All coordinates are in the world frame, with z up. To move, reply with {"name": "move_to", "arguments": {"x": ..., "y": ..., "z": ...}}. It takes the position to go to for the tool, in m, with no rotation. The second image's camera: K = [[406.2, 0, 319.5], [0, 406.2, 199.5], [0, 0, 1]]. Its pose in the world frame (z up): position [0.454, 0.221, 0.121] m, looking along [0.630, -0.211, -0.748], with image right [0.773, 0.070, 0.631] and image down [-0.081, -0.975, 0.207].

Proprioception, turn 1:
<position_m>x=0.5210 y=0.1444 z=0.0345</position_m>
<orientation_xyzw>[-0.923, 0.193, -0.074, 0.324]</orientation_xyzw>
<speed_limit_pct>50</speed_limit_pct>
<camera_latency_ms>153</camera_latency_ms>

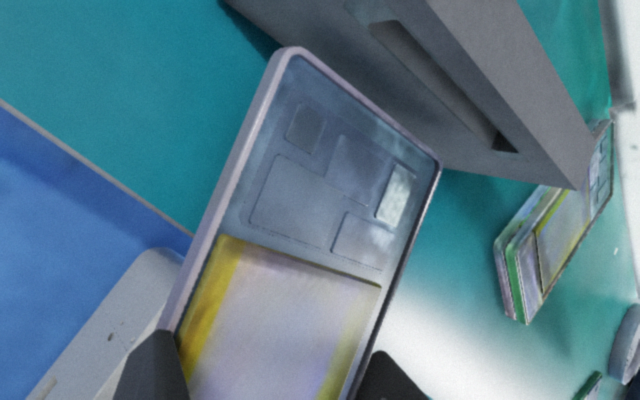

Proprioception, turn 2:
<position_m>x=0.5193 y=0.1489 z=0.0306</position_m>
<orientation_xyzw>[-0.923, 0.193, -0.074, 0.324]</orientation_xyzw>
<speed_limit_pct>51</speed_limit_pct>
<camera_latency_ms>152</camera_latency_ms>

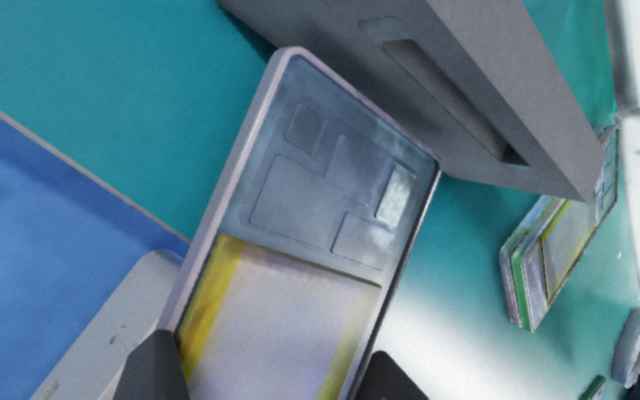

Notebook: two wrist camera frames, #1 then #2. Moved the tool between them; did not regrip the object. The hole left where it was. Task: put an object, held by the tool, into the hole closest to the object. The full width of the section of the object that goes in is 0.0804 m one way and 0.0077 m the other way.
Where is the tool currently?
x=0.5193 y=0.1489 z=0.0306
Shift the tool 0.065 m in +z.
{"name": "move_to", "arguments": {"x": 0.5193, "y": 0.1489, "z": 0.0956}}
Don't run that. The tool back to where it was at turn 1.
{"name": "move_to", "arguments": {"x": 0.5210, "y": 0.1444, "z": 0.0345}}
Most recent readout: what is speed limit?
51%
